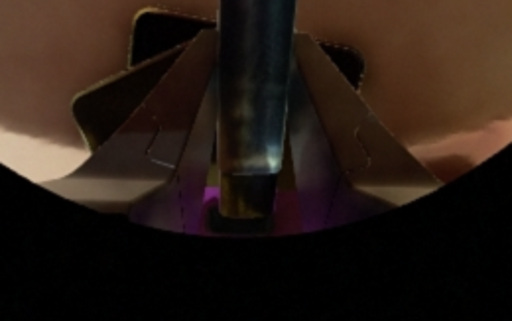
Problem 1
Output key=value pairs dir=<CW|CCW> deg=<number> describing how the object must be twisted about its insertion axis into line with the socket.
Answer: dir=CW deg=5
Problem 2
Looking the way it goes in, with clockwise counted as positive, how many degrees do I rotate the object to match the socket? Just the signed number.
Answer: +5
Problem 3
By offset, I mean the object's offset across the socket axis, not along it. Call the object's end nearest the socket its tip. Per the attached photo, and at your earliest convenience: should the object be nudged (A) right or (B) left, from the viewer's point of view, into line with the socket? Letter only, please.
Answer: B
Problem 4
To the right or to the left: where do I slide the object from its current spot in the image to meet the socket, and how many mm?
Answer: To the left, 1.9 mm
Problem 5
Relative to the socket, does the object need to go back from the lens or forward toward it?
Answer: Forward toward the lens, 2.1 mm.
